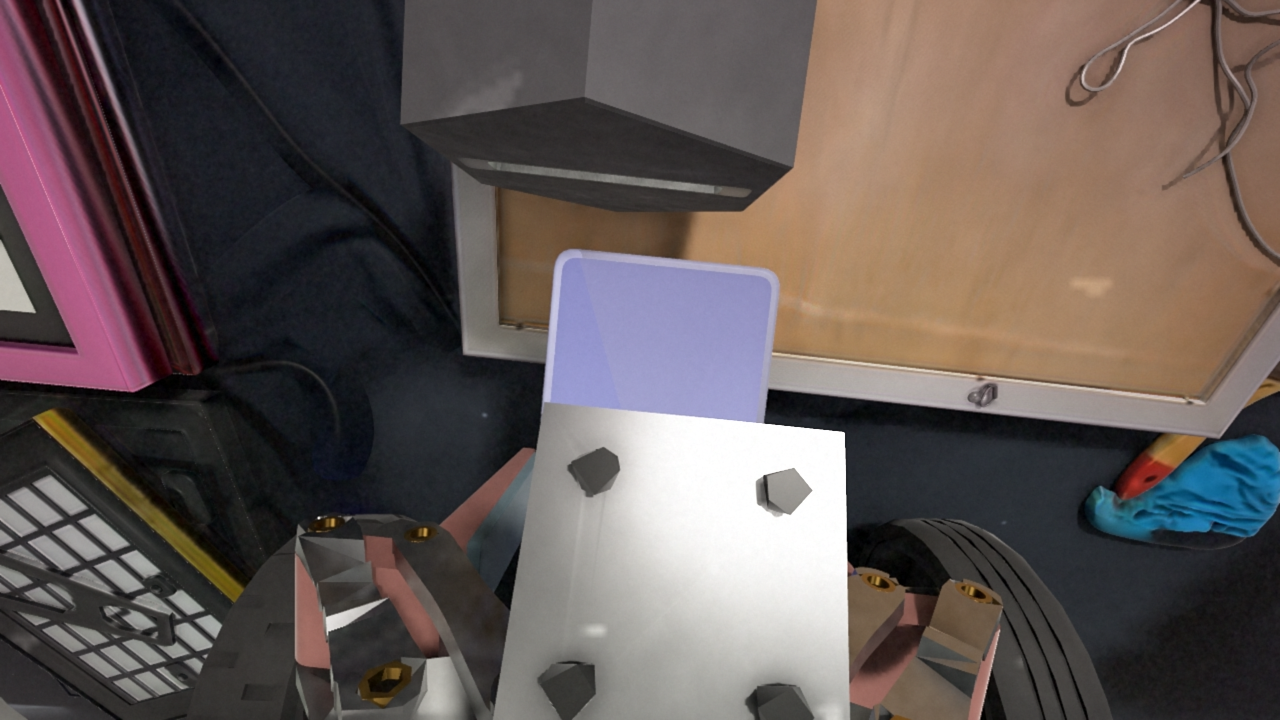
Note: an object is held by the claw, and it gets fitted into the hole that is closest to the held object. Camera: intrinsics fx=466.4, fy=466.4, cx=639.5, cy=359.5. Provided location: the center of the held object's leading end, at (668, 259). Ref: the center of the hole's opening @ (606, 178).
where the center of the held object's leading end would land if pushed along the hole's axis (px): (676, 186)
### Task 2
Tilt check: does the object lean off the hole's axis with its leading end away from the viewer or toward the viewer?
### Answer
away
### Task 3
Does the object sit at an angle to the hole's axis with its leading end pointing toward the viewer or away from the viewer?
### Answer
away
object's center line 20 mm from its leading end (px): (662, 321)
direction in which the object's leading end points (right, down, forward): [0.10, -0.99, -0.07]
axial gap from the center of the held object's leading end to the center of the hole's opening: 23 mm
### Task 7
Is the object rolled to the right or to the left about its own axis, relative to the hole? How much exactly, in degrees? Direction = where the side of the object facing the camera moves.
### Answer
left, 1°
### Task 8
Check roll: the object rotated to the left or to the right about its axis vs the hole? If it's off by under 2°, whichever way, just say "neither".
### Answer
neither
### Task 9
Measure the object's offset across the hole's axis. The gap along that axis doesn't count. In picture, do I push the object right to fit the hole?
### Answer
No
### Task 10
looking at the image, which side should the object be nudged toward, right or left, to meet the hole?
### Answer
left
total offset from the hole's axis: 22 mm
